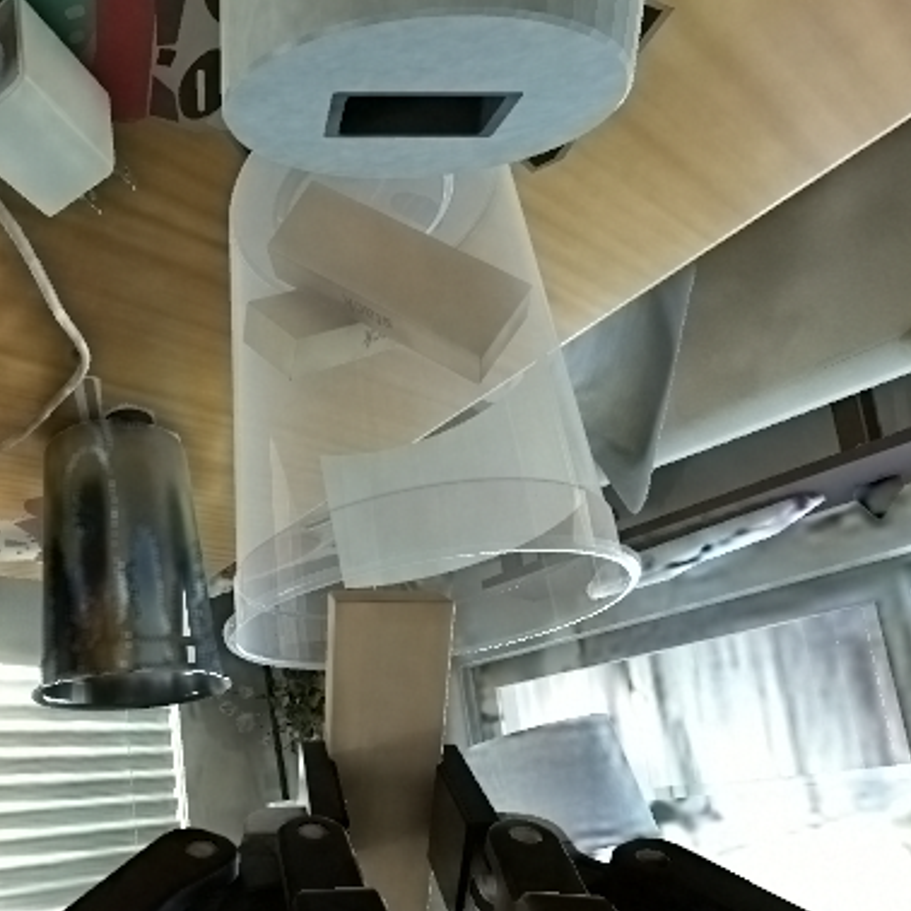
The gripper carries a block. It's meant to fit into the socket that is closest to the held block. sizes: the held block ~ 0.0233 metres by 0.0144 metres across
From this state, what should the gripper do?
Tilt the block's rear end 2.5° away from the viewer, pivoting on its leading end. Move the block 4.2 mm toward the viewer. Then slide it straight in.
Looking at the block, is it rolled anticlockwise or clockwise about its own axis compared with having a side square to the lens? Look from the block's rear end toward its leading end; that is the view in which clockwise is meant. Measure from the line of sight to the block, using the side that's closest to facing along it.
clockwise
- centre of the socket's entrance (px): x=417, y=116
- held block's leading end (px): x=389, y=595
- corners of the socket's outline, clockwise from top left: x=346, y=96, x=507, y=96, x=479, y=134, x=337, y=134
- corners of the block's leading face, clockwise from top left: x=328, y=590, x=439, y=590, x=456, y=601, x=334, y=600
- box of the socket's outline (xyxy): [337, 96, 507, 134]
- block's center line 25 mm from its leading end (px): x=382, y=713
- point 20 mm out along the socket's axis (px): x=408, y=260
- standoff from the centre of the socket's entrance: 77.7 mm
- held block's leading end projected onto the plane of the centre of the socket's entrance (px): x=419, y=126
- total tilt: 2.5°
